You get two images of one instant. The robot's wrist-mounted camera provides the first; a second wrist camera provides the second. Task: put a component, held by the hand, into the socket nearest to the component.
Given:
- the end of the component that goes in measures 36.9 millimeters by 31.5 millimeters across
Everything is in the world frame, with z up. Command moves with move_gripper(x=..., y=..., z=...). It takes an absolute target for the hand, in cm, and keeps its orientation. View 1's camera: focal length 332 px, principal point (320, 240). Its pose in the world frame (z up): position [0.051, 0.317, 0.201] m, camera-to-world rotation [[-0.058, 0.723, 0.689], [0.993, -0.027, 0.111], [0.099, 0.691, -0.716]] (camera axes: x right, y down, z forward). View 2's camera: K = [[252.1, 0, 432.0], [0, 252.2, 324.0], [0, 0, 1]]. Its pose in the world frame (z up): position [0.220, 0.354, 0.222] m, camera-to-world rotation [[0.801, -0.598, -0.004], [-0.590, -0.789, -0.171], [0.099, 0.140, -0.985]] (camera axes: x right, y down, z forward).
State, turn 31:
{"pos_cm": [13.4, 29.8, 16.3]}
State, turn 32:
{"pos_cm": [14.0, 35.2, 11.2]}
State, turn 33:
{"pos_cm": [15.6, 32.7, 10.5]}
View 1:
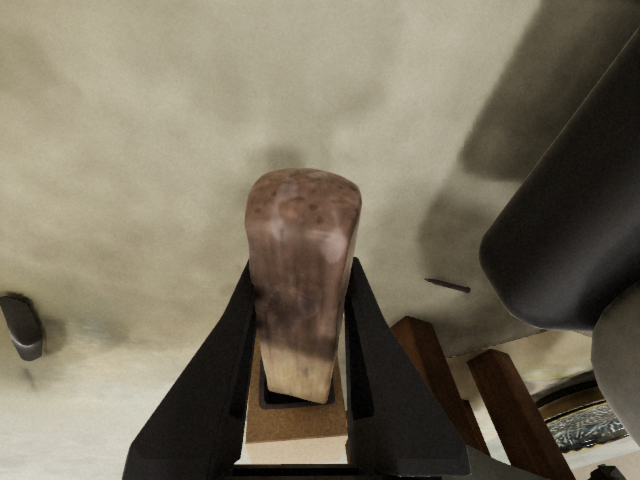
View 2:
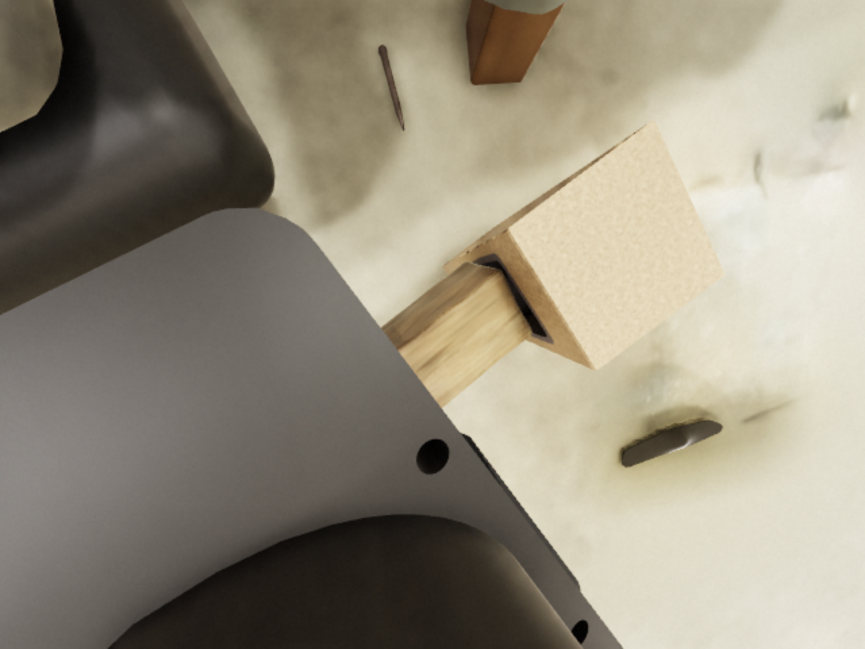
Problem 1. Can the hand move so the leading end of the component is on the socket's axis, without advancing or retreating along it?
move_gripper(x=15.6, y=32.3, z=10.5)

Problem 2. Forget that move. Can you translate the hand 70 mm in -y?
move_gripper(x=15.6, y=25.7, z=10.5)
